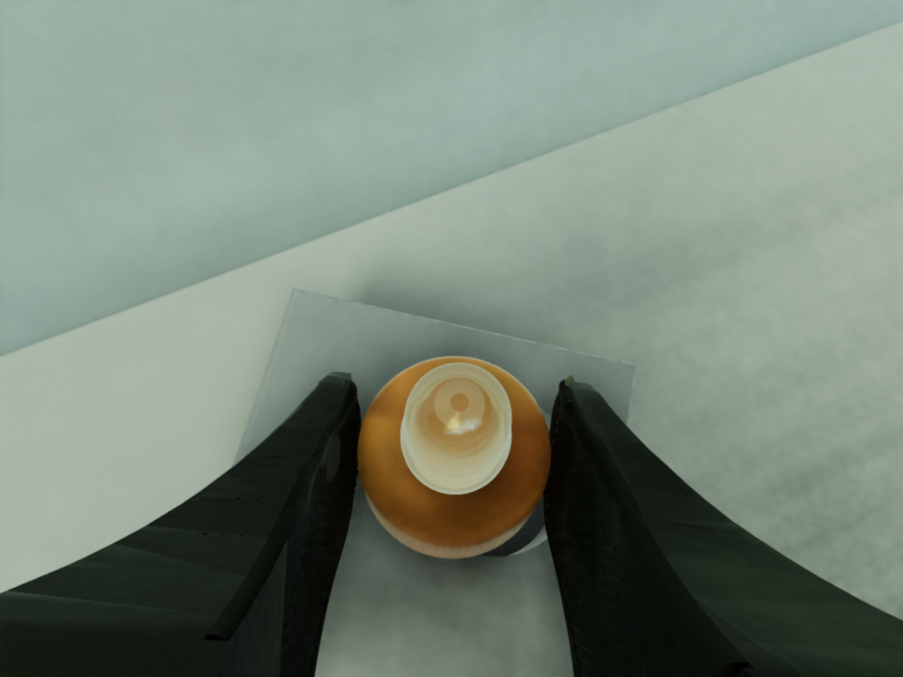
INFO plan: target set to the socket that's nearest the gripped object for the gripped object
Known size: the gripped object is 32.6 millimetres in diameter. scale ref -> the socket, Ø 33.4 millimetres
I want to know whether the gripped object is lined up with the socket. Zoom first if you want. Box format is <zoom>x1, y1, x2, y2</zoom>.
<zoom>280, 290, 660, 670</zoom>
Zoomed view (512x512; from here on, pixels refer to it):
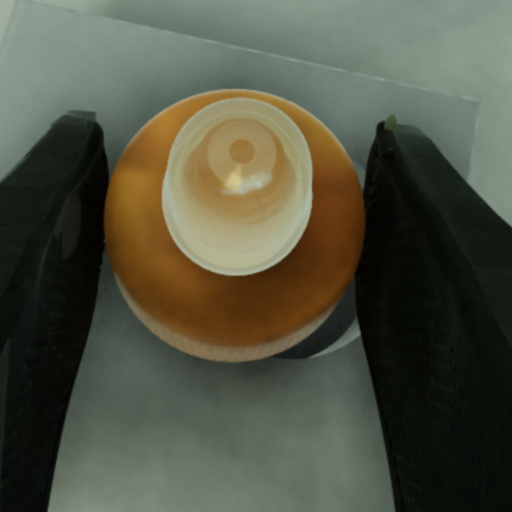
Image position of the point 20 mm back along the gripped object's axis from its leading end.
x=234, y=202
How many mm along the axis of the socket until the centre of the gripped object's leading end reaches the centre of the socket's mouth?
Hard to tell from nearly end-on: about 11 to 26 mm. A side view would help.
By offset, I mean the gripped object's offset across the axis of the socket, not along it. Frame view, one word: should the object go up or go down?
up
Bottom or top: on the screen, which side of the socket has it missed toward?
bottom
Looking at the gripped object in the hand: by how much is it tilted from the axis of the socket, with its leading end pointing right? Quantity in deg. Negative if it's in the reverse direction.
1
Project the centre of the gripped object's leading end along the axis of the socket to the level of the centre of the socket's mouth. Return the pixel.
x=230, y=251
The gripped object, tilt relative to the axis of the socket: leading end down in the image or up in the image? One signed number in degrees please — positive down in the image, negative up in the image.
1
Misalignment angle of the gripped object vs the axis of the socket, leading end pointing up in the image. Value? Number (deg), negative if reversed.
-1
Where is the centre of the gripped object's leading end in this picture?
x=232, y=233
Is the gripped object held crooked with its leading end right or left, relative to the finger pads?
Right
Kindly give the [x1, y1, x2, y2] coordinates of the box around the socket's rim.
[179, 137, 398, 359]
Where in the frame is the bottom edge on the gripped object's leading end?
x=232, y=362
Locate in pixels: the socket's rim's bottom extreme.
x=292, y=359
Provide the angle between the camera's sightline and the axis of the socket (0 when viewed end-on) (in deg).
9
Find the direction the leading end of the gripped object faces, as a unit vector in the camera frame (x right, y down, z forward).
[-0.01, 0.35, 0.94]
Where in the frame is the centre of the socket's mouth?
x=289, y=244
